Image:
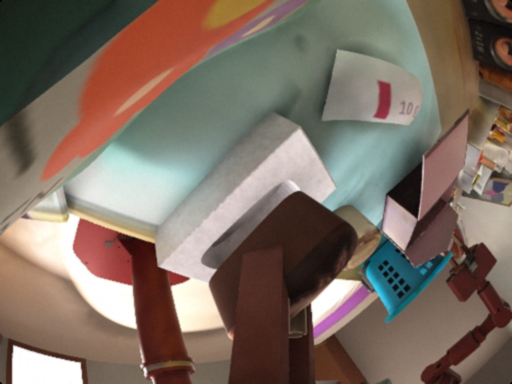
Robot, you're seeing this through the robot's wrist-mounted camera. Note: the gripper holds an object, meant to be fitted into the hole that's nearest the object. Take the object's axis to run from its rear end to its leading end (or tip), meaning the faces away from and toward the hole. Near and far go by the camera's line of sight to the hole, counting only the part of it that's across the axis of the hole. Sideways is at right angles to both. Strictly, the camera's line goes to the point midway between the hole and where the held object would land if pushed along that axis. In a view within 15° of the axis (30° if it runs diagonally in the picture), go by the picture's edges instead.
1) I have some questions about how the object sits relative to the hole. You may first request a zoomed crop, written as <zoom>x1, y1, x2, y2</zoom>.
<zoom>140, 120, 380, 360</zoom>
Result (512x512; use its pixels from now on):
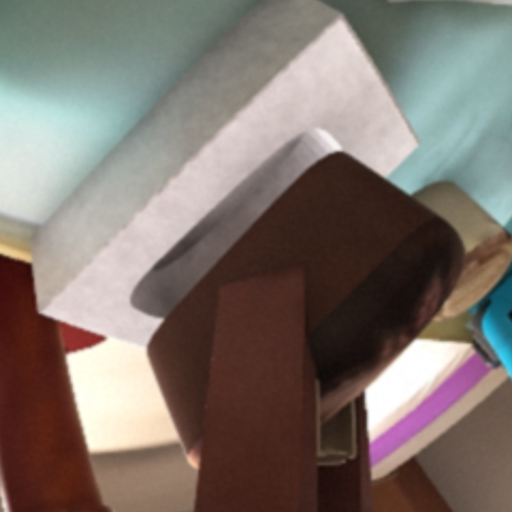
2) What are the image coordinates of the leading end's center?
(259, 273)
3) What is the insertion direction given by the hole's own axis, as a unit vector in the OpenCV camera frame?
[-0.40, -0.53, 0.74]
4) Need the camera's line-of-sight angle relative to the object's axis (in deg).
46.0°
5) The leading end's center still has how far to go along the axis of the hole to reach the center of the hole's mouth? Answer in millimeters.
18.4 mm
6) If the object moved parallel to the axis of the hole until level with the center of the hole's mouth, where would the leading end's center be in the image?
(233, 230)
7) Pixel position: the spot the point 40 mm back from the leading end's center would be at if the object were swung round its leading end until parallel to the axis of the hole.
(334, 394)
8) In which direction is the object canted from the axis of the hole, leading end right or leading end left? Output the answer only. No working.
left
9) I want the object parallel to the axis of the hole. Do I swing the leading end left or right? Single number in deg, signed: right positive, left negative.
+3.9
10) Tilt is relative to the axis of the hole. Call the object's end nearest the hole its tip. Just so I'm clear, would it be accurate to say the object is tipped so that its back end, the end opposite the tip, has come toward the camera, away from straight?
Yes
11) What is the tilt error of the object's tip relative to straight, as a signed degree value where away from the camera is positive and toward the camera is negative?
+9.2°
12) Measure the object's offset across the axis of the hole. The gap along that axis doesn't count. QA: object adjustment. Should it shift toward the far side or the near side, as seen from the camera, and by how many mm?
Far side, 2.3 mm
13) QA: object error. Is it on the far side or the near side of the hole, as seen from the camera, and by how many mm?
Near side, 2.3 mm
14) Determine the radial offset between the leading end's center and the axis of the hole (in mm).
2.3 mm
